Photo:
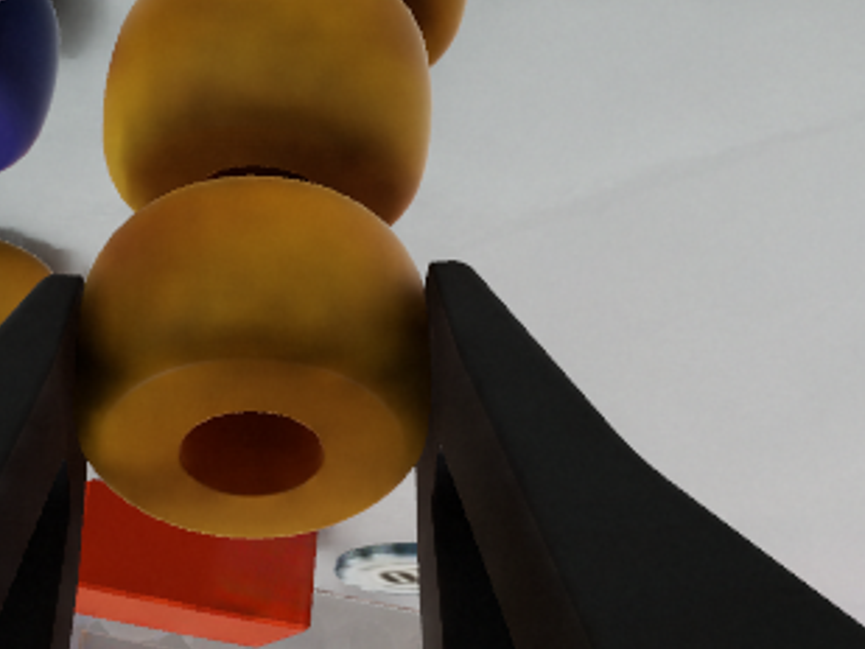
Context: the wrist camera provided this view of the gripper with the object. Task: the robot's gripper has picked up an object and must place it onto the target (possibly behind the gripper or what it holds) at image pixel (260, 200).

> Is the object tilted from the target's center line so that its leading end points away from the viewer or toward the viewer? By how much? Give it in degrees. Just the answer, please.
away, 17°
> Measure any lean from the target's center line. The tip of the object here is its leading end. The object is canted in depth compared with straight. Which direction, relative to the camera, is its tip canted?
Away from the camera
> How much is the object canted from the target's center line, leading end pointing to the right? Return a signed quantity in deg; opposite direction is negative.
-3
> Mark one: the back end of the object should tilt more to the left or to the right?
left
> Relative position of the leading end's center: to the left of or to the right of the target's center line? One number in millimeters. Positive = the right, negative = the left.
0.2
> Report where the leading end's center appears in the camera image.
(254, 277)
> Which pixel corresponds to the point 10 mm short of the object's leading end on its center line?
(253, 369)
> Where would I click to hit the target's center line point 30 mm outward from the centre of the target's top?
(226, 543)
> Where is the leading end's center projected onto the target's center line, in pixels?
(254, 265)
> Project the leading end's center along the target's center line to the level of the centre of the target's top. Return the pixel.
(260, 213)
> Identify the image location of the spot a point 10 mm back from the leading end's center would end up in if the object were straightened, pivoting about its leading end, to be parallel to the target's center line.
(244, 388)
